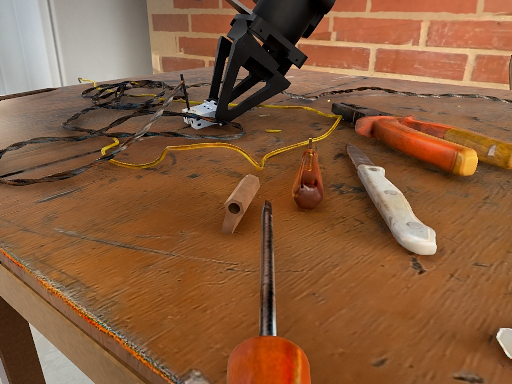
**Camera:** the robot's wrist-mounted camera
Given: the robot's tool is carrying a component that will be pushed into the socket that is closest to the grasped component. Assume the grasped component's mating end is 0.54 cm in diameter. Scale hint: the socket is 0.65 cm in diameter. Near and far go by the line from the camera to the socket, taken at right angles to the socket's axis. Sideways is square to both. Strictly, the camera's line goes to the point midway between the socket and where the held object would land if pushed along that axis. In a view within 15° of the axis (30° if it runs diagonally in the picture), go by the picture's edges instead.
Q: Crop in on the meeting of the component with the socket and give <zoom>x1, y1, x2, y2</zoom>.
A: <zoom>220, 140, 330, 250</zoom>
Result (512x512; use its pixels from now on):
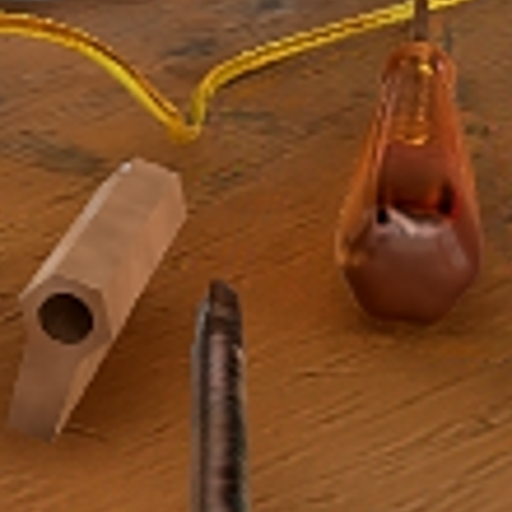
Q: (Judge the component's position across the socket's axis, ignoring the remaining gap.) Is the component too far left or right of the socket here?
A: right
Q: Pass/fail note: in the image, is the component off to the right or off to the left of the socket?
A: Off to the right
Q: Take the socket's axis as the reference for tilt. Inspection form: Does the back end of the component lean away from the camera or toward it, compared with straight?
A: The back end leans 7° toward the camera.
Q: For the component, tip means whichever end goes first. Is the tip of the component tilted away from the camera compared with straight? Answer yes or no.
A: yes
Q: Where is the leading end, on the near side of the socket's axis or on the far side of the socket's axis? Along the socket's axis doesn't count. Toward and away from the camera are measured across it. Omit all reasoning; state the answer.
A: near side
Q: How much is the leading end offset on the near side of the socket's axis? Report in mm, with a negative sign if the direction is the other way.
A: 14
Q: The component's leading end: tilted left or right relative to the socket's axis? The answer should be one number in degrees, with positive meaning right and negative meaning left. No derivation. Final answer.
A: -11
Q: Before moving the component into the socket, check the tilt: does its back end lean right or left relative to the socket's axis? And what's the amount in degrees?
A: right, 11°
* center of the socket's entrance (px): (65, 318)
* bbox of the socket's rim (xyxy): [38, 292, 93, 344]
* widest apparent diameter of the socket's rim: 57 px
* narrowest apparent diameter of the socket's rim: 49 px
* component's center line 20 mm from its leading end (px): (219, 363)
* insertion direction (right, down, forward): [0.24, -0.39, 0.89]
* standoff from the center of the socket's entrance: 1 mm
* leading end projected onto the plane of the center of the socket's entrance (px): (220, 279)
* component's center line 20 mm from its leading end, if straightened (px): (175, 364)
